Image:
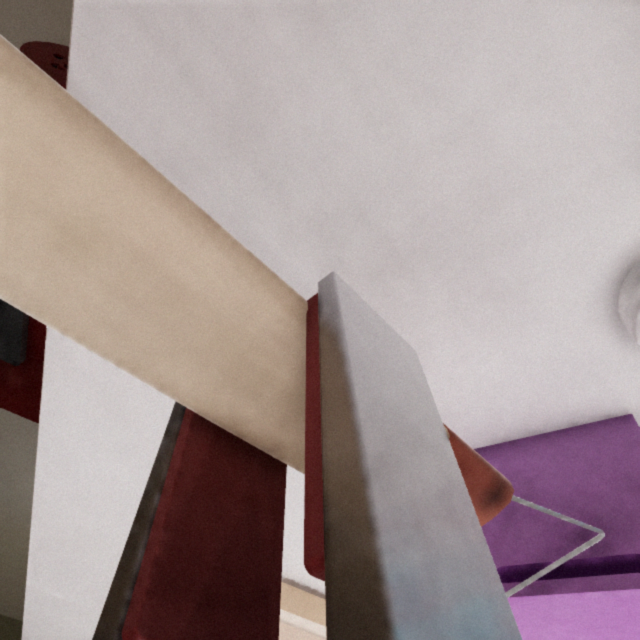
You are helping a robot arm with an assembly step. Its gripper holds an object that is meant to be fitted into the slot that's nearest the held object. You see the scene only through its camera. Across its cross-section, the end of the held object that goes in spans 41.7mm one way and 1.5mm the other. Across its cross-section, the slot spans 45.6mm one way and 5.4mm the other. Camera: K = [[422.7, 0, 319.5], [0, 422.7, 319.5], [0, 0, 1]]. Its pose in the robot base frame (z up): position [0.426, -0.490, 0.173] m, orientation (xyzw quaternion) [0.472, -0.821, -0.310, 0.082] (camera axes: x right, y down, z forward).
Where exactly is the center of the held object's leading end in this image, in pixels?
(547, 570)
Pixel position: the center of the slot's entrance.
(566, 569)
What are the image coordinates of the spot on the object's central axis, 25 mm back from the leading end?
(511, 545)
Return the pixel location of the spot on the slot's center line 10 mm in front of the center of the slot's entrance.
(557, 553)
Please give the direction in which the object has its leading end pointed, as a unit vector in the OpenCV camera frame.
[0.66, 0.57, 0.48]
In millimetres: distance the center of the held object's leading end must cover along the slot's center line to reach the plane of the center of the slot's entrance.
8.2 mm
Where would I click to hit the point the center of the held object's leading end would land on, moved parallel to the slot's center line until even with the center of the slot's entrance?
(555, 583)
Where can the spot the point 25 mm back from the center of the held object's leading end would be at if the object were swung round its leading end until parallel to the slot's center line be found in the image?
(519, 529)
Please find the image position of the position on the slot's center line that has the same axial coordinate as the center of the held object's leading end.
(559, 556)
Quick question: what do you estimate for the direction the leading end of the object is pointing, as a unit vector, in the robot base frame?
[-0.98, -0.13, -0.15]
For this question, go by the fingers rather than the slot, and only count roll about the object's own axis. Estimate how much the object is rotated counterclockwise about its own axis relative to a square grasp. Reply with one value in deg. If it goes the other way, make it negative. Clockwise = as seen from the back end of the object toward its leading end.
13
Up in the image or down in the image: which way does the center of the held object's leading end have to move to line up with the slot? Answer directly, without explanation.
up
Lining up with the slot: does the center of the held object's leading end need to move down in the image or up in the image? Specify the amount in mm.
2.9 mm up
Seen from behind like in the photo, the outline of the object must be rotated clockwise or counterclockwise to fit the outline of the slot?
clockwise
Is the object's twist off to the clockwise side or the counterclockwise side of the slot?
counterclockwise
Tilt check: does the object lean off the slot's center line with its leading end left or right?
right
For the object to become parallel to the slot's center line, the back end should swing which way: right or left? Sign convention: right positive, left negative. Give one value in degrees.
9
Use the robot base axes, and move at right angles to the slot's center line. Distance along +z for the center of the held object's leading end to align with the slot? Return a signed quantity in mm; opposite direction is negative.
-3.7
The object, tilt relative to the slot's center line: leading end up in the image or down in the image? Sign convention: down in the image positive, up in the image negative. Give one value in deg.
-7
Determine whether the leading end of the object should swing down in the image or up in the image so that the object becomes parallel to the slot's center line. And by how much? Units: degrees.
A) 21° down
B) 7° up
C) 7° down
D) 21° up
C
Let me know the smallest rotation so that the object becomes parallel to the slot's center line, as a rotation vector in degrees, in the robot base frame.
[0, 9, -7]
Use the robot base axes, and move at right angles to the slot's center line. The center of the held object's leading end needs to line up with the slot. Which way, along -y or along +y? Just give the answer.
-y
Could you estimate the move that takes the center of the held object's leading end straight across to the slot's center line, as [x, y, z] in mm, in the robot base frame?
[0.0, -4.4, -3.7]
